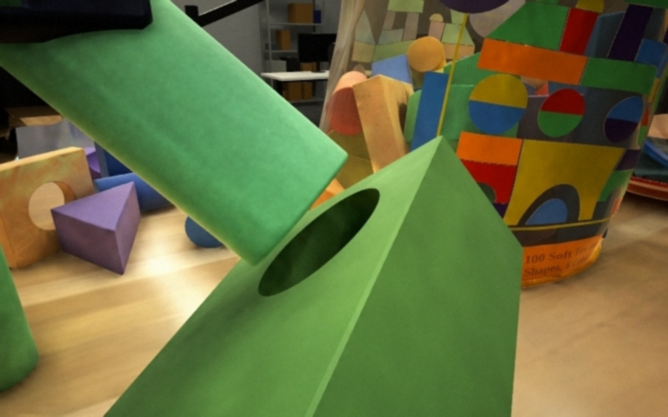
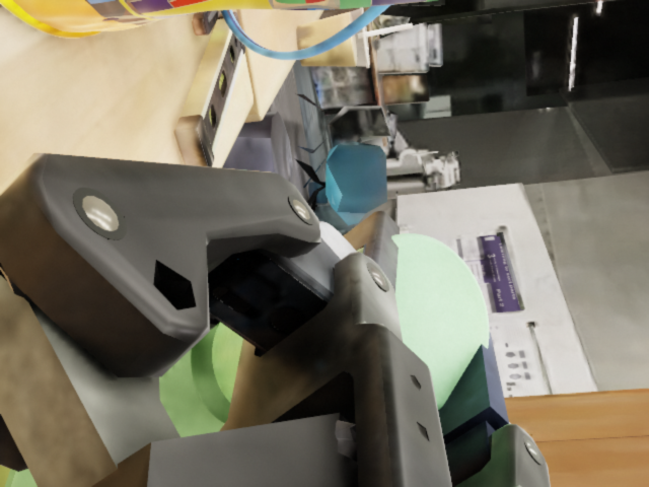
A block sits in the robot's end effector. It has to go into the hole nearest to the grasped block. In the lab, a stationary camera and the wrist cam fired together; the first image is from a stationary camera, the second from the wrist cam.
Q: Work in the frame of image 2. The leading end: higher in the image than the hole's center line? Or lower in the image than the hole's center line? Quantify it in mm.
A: Higher, 0.5 mm
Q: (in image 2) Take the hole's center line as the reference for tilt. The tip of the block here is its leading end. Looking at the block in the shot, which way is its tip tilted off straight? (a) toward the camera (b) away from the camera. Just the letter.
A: b
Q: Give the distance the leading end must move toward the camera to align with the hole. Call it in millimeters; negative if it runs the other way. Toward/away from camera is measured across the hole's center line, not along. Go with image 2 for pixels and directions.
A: +1.6
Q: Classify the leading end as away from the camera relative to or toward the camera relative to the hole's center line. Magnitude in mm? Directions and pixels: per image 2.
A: Away, 1.6 mm
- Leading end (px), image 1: [302, 211]
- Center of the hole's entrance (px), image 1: [317, 238]
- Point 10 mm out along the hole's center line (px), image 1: [292, 209]
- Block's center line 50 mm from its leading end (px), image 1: [143, 76]
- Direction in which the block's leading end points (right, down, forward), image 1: [0.75, 0.65, 0.11]
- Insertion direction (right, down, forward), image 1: [0.62, 0.75, 0.23]
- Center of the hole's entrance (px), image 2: [249, 359]
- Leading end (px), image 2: [270, 355]
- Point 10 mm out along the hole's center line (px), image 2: [270, 357]
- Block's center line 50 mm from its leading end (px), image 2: [365, 334]
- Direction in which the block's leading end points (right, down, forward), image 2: [-0.50, 0.22, 0.84]
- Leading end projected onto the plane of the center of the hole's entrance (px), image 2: [254, 357]
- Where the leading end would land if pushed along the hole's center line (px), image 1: [322, 234]
